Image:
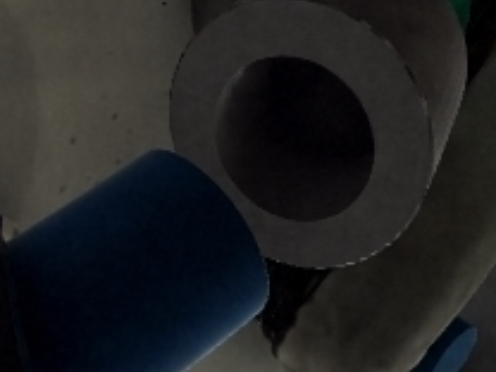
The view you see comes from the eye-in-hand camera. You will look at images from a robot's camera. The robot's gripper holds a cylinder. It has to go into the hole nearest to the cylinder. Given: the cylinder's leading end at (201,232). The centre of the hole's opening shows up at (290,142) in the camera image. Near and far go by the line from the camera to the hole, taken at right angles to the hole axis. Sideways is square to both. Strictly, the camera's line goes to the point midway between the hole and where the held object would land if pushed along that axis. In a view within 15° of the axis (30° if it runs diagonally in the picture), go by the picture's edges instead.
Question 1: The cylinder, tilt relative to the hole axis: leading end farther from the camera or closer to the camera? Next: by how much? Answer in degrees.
closer, 24°

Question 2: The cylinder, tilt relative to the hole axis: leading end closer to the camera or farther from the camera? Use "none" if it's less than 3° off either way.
closer
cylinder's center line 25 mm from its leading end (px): (58,332)
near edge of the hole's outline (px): (343,81)
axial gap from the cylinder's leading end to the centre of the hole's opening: 3.39 cm
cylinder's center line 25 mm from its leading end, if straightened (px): (95,331)
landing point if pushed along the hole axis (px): (290,139)
